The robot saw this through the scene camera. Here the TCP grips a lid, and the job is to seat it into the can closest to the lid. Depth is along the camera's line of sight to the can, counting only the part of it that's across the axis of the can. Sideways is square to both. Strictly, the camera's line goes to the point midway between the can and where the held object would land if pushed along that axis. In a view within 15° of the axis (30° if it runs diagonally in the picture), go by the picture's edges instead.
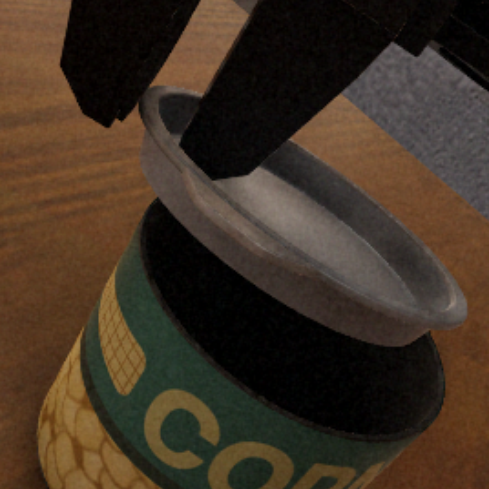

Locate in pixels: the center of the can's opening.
(299, 298)
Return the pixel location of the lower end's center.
(283, 234)
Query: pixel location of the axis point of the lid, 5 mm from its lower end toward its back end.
(299, 212)
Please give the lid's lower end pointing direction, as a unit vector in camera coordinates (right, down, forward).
[-0.52, 0.73, 0.44]
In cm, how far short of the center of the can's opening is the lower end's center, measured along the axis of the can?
0.86 cm
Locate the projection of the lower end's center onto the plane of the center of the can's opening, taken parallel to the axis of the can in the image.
(259, 269)
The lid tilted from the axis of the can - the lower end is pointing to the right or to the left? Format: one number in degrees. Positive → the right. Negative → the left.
0
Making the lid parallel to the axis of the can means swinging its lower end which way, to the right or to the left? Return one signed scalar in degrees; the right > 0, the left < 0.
0
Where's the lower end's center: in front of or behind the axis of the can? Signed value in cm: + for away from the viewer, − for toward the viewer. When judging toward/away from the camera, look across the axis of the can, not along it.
0.00
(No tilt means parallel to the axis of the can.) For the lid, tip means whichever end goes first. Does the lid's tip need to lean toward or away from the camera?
It needs to lean away from the camera.
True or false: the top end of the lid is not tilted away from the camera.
False
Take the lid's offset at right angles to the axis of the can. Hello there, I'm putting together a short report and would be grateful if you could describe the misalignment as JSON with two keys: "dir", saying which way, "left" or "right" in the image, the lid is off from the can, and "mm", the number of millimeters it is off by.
{"dir": "left", "mm": 9.1}
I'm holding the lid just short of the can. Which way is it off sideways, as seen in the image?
Left.
